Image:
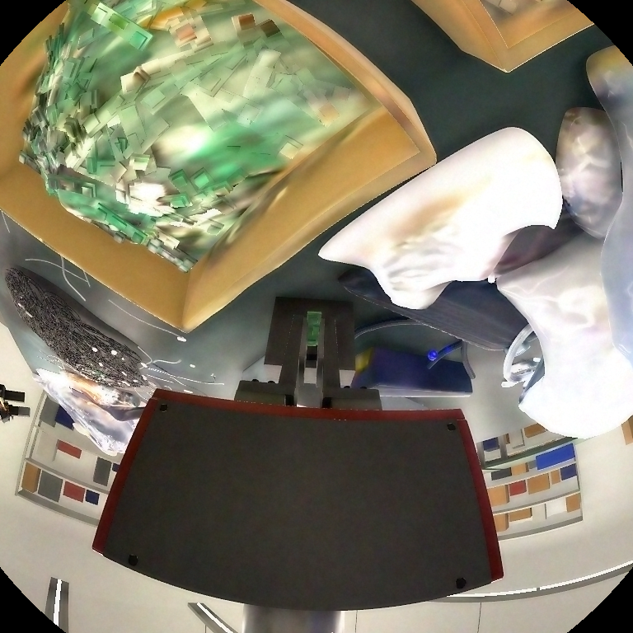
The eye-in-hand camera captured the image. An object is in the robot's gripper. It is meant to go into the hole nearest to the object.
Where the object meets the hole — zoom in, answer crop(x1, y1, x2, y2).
crop(250, 300, 350, 400)
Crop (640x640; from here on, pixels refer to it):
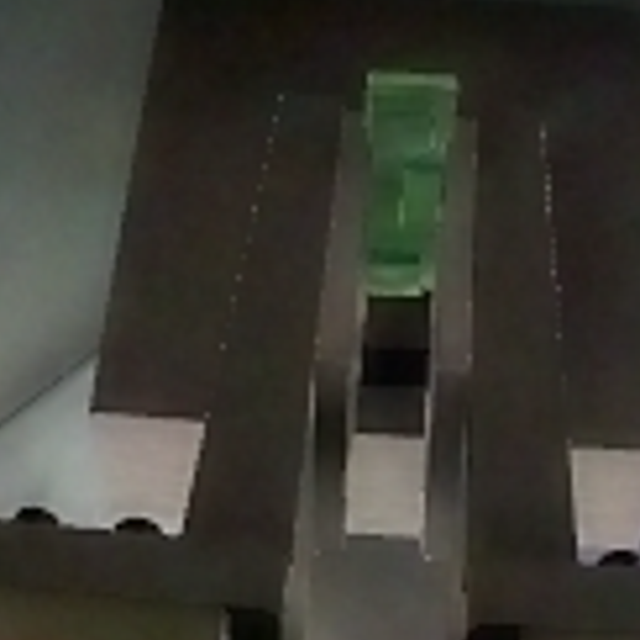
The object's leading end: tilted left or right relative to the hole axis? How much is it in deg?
0 deg
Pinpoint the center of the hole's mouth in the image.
[395, 366]
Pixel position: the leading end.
[399, 288]
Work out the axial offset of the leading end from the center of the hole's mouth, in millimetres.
15 mm
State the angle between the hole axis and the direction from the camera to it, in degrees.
29 deg
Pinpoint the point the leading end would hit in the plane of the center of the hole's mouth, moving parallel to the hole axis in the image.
[395, 355]
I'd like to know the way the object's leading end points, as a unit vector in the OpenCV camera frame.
[-0.04, 0.57, 0.82]
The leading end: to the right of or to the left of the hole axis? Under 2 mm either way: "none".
none
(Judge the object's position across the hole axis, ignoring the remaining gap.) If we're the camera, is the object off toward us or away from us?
away from us
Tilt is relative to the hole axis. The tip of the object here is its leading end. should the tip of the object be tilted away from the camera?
no
